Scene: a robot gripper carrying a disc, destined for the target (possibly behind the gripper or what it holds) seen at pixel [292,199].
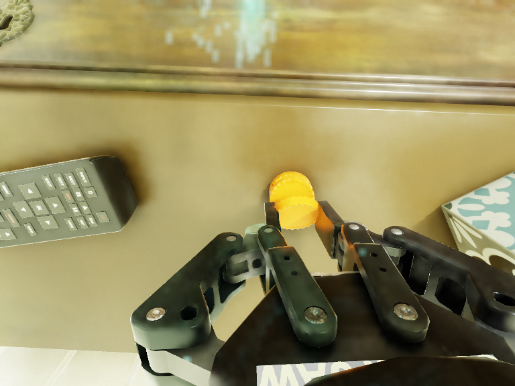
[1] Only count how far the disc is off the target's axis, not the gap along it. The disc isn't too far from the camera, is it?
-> Yes, it is.
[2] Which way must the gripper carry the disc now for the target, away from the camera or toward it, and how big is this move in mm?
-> Toward the camera, 3.2 mm.
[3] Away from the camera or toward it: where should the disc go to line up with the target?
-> Toward it
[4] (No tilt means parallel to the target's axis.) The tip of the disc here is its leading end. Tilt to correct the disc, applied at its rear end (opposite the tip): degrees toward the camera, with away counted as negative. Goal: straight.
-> 29.2°
